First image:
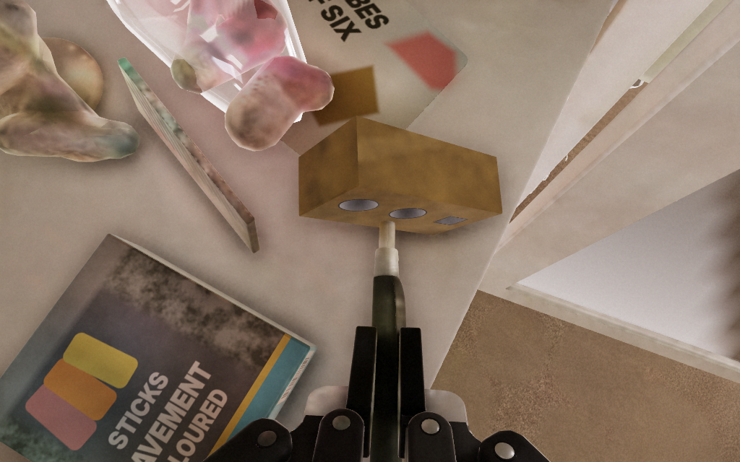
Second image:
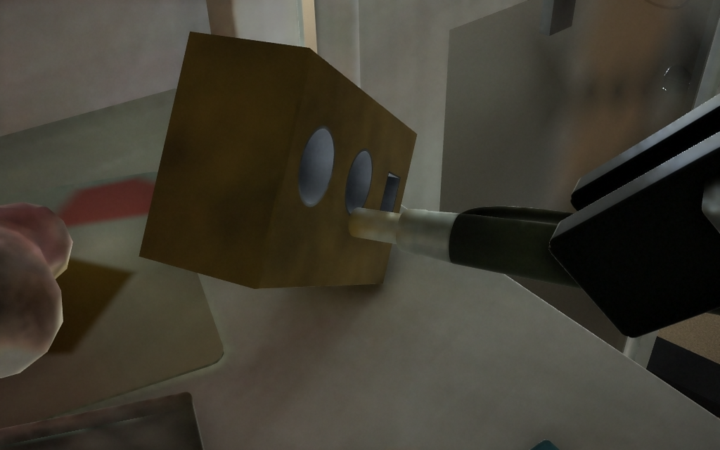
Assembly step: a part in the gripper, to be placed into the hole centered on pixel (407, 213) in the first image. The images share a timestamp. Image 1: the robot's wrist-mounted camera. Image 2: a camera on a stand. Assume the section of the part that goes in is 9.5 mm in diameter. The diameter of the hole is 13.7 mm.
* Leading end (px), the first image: [387, 223]
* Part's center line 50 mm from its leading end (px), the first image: [386, 354]
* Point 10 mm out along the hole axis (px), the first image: [409, 239]
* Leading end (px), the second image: [354, 221]
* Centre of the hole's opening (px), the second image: [359, 182]
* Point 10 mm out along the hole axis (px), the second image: [403, 192]
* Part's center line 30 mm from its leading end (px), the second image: [497, 245]
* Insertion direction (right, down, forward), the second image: [-0.92, -0.21, 0.34]
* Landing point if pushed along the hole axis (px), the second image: [344, 219]
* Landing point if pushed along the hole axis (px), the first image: [387, 217]
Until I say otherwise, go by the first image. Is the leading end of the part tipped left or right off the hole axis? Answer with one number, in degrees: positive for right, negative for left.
3
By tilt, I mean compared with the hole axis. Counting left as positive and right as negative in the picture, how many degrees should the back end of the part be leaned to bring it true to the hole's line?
-3°
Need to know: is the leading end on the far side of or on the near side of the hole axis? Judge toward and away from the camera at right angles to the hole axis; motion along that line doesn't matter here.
Far side
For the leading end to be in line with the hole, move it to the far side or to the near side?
Near side
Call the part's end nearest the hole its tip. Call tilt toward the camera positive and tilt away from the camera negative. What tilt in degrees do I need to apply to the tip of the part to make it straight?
+7°
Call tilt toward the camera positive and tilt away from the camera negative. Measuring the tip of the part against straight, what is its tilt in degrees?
-7°
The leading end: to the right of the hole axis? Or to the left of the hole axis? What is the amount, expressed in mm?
Left, 8 mm
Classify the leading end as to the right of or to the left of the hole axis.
Left
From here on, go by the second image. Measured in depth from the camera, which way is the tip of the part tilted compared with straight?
Away from the camera
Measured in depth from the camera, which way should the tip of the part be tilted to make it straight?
Toward the camera
